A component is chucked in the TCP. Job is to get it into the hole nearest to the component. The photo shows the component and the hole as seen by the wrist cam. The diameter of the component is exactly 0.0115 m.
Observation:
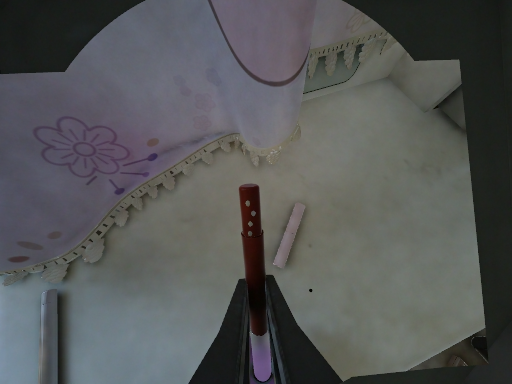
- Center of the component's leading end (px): (262, 370)
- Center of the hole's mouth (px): (262, 368)
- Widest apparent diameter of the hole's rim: 26 px
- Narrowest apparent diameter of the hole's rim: 21 px
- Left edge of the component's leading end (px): (254, 371)
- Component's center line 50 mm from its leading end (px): (258, 314)
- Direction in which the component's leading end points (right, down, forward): [0.06, 0.96, 0.28]
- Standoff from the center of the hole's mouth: 3.4 mm
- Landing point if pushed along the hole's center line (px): (263, 374)

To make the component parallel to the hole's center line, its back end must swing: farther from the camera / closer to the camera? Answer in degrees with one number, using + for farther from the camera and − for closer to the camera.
6

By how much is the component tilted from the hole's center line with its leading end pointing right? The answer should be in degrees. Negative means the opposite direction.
-1

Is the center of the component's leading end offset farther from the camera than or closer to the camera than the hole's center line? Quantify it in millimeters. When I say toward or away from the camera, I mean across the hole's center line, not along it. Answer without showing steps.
Closer, 3.1 mm

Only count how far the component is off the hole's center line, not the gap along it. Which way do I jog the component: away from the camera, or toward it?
away
